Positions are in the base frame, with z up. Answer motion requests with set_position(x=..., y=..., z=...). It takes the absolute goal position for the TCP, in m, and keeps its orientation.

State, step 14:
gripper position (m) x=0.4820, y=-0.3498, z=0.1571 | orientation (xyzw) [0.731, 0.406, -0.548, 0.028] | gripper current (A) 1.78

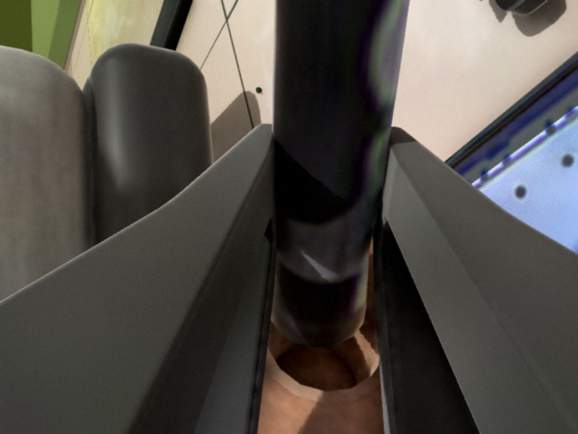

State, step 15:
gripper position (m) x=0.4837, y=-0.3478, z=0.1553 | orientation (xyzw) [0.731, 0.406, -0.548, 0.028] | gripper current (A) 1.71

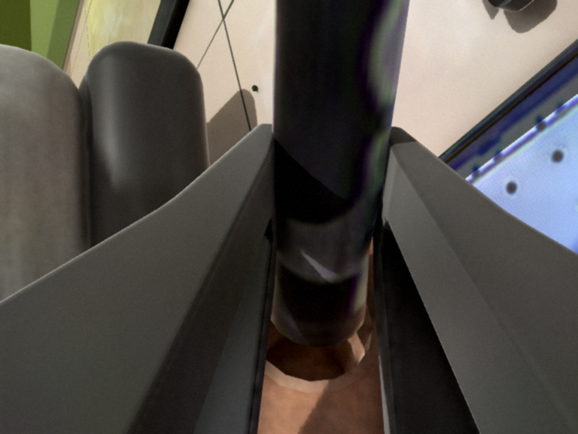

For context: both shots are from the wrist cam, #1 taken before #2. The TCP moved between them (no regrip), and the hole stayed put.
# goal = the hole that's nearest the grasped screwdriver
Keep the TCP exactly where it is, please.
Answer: set_position(x=0.4837, y=-0.3478, z=0.1553)
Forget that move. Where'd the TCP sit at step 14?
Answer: x=0.4820, y=-0.3498, z=0.1571
